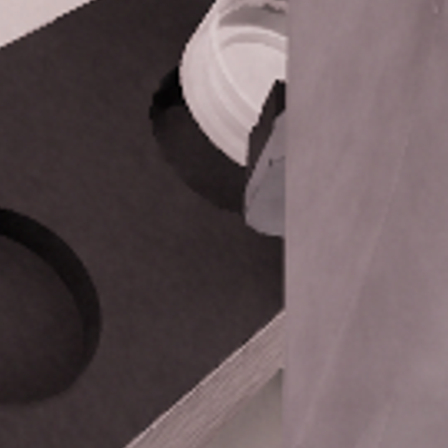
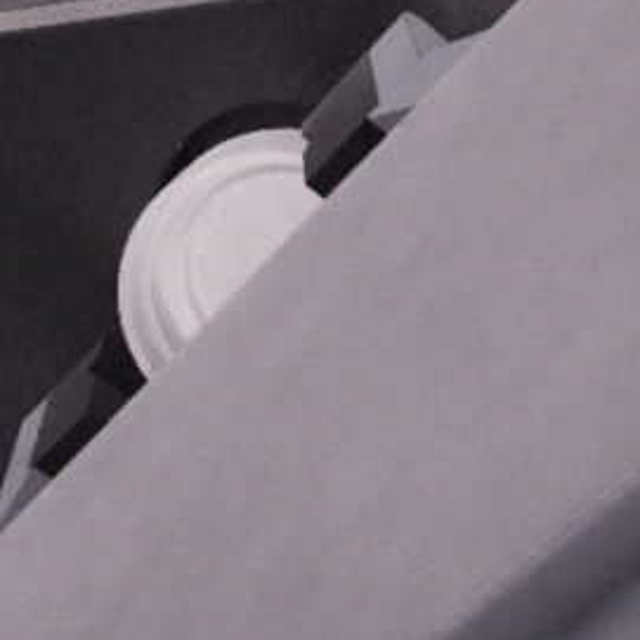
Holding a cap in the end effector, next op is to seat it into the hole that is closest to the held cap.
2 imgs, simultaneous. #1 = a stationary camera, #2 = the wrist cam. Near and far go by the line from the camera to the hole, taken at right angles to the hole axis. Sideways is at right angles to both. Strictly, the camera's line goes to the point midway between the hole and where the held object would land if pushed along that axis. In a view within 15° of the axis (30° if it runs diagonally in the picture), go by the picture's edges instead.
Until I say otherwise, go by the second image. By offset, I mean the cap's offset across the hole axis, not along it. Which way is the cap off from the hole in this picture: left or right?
right
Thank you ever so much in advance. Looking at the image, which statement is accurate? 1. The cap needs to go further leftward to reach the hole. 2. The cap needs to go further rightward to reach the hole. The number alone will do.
1
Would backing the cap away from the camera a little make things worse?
No
